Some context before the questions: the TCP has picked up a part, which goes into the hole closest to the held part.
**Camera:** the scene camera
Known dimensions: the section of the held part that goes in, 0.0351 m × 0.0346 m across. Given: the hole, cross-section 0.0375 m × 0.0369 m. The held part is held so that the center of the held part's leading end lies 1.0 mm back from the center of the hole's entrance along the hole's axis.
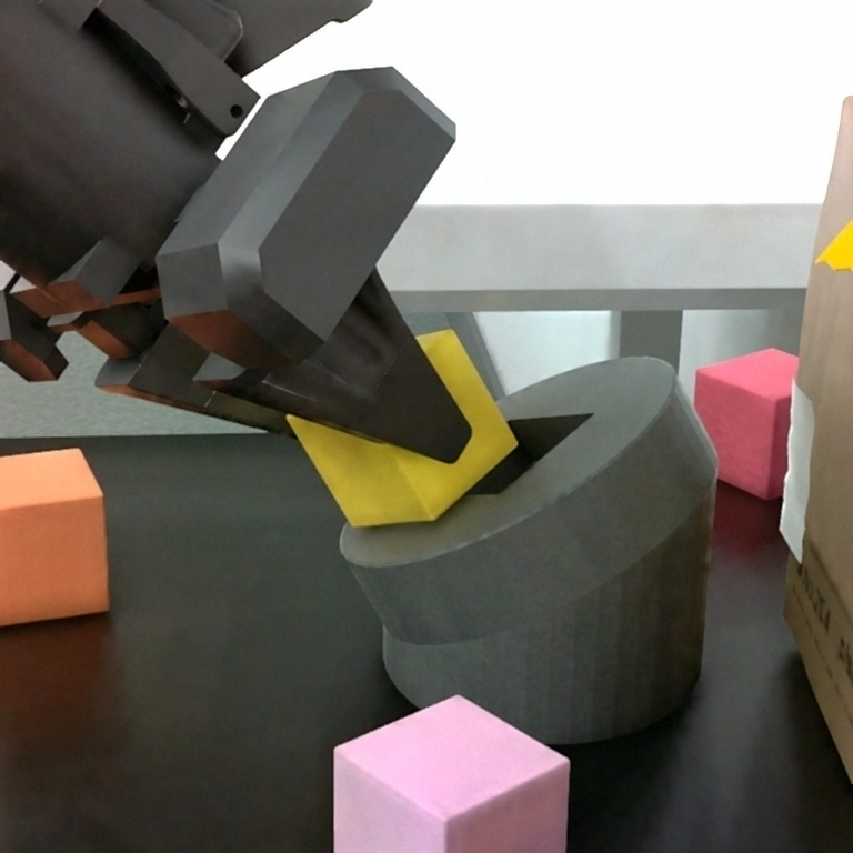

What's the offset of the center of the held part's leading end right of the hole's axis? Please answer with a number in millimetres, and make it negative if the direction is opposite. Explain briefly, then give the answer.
Leading end at [435, 488], hole at [504, 455]
Gap along the axis ≈ 1.0 mm
Pushed straight in, it lands at [437, 491]
Its miss has a component of 75.5 px left
Scale that way ≈ 3.9 px/mm
Offset = 75.5 / 3.9 = 19.4 mm
Answer: -19.4
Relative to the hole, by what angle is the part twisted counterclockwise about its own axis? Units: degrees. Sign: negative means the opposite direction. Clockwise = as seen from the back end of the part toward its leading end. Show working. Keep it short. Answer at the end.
Across its leading end, its midline runs from [392, 527] to [477, 450]
Matched to the hole, that would run from [389, 527] to [480, 450]
So it's rolled about 5° counterclockwise
Answer: 5
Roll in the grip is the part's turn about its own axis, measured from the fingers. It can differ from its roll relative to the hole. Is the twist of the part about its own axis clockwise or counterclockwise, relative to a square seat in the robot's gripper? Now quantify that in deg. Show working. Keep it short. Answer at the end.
Across its leading end, its midline runs from [392, 527] to [477, 450]
Square in the fingers, that would run from [386, 527] to [483, 449]
So it's rolled about 10° counterclockwise
Answer: 10 degrees counterclockwise
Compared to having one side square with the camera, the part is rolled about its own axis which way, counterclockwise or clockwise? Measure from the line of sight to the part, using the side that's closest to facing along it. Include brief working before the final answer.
Across its leading end, its midline runs from [392, 527] to [477, 450]
Square to the camera, that would run from [378, 522] to [493, 453]
So it's rolled about 34° counterclockwise
Answer: counterclockwise
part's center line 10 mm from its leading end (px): [416, 455]
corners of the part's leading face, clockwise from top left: [353, 530], [436, 456], [520, 444], [435, 523]
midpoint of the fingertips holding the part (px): [425, 451]
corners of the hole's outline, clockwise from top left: [414, 496], [508, 419], [596, 412], [498, 494]
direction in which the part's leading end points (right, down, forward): [0.49, 0.83, 0.27]
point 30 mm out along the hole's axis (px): [448, 355]
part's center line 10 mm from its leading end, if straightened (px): [417, 455]
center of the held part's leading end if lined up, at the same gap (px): [502, 452]
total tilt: 1 degree
